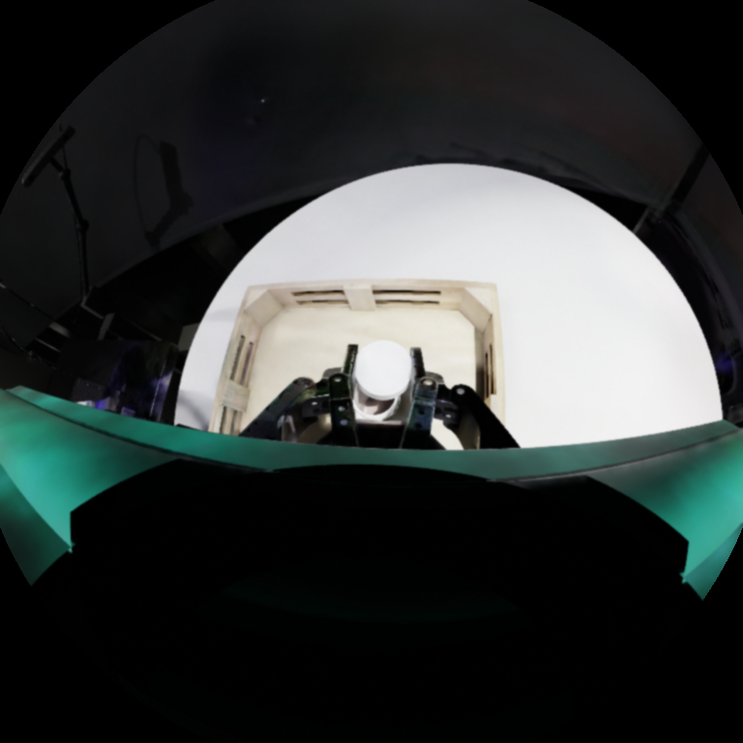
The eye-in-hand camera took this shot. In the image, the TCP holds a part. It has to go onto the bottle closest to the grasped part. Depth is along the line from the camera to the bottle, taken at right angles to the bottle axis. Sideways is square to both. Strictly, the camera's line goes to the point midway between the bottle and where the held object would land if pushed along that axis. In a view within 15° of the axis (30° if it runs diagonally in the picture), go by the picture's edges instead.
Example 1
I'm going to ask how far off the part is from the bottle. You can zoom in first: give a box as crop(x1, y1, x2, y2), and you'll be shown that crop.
crop(320, 310, 450, 440)
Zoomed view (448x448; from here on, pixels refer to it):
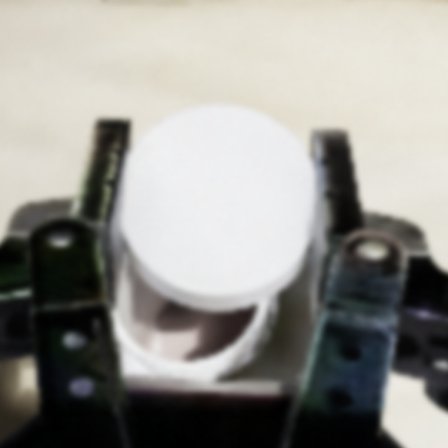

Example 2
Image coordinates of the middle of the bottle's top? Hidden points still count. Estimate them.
[185, 288]

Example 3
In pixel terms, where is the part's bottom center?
[218, 214]

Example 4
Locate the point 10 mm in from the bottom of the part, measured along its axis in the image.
[218, 198]

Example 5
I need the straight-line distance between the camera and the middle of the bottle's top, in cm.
20.1 cm

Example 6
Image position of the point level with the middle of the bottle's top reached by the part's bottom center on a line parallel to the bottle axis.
[223, 229]

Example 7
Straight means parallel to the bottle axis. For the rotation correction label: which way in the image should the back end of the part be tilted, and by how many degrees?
Left, 7°

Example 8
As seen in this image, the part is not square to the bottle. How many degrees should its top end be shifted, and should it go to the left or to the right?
7 degrees, to the left

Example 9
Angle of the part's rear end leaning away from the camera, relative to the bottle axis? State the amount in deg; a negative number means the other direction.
-3

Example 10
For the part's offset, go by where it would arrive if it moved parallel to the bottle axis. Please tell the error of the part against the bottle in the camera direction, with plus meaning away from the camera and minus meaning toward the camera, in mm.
+8.1 mm

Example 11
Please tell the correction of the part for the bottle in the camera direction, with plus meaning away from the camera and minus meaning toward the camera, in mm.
-8.1 mm

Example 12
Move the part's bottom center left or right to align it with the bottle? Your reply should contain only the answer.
left

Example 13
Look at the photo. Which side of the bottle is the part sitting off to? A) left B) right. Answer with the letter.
B
